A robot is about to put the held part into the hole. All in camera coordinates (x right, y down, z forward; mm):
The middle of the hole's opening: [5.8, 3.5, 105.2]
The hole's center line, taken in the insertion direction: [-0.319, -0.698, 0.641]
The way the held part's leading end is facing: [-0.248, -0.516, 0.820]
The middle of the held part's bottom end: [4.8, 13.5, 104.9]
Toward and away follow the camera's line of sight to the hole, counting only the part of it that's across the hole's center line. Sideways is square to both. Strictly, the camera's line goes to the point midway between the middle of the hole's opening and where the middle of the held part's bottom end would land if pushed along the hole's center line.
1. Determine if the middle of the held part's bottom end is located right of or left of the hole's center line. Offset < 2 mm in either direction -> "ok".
left

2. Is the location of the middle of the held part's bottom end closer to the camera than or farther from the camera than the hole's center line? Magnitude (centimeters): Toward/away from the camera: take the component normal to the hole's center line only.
0.52 cm farther

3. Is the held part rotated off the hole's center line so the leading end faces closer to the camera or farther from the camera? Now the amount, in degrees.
15 degrees farther
